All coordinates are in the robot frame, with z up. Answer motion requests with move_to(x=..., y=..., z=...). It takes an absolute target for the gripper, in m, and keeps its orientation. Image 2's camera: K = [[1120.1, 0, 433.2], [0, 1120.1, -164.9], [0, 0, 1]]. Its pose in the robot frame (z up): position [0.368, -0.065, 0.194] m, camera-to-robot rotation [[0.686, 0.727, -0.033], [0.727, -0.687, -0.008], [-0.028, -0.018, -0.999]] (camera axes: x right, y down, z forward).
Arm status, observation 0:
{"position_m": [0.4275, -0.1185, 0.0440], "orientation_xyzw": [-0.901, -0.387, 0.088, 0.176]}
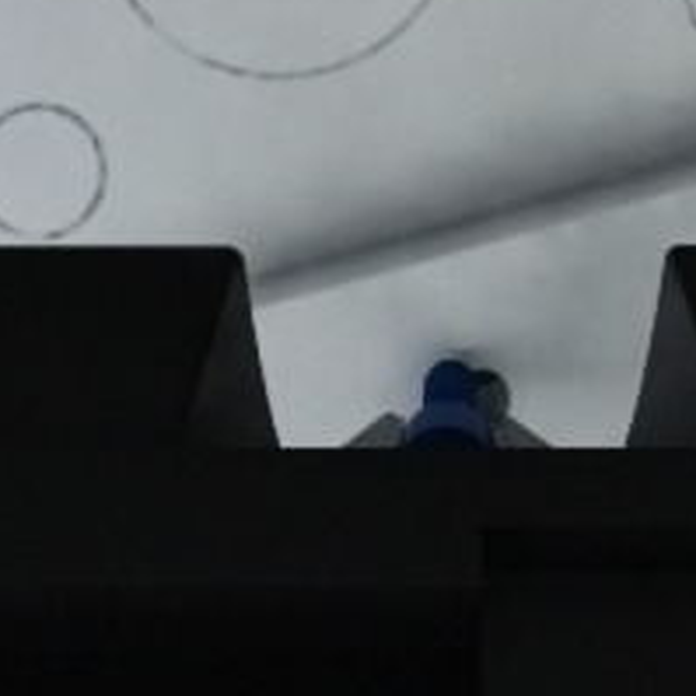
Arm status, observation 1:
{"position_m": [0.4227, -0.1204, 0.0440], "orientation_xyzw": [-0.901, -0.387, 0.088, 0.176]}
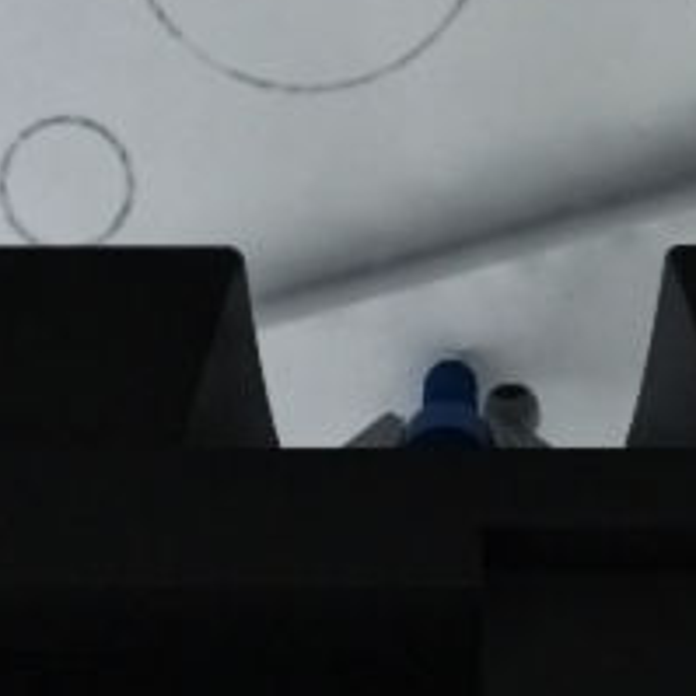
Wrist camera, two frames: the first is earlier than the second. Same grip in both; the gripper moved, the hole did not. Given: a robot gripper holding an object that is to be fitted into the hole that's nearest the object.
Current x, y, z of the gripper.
[0.4227, -0.1204, 0.0440]
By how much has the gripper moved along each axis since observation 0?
[-0.0048, -0.0019, 0.0000]
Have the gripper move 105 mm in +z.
move_to(x=0.4227, y=-0.1204, z=0.1490)
